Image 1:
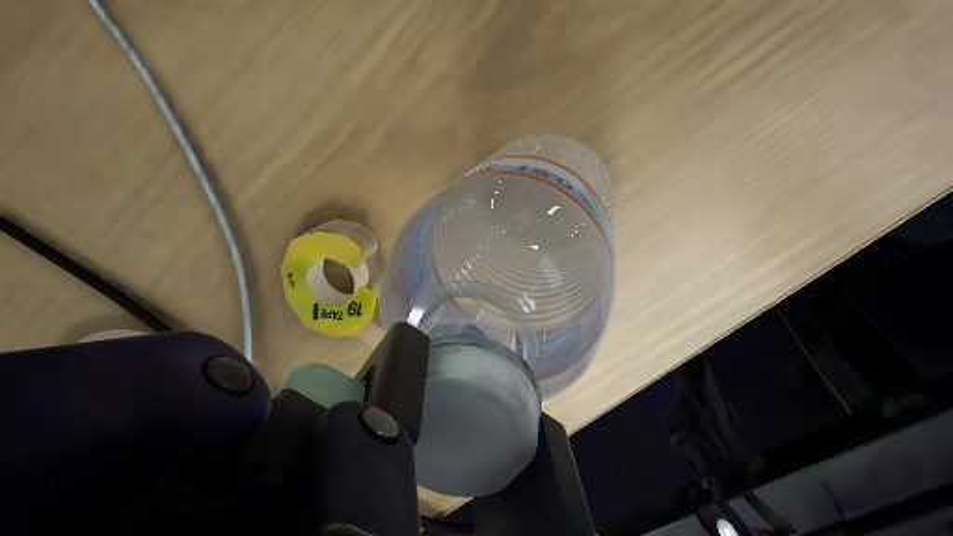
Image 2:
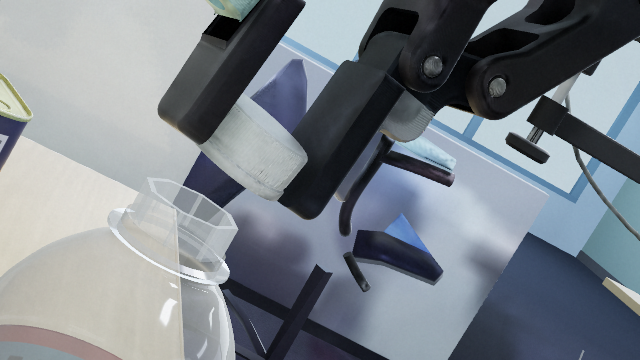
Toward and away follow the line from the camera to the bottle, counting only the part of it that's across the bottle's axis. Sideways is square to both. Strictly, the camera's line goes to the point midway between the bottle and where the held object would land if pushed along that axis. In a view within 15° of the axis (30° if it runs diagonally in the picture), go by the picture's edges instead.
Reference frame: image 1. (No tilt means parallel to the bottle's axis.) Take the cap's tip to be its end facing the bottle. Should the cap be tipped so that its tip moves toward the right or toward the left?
Its tip should move toward the right.
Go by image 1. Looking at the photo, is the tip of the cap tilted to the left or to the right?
To the left.
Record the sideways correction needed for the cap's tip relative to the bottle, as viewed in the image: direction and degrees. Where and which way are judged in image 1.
Right, 9°
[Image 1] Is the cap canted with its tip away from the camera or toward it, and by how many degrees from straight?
Tip toward the camera, 7°
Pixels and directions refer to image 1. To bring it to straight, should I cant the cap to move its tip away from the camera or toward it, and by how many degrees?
Tip away from the camera, 7°
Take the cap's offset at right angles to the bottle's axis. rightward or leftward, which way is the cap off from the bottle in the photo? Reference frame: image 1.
rightward
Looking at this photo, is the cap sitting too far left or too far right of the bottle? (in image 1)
It's sitting too far right.
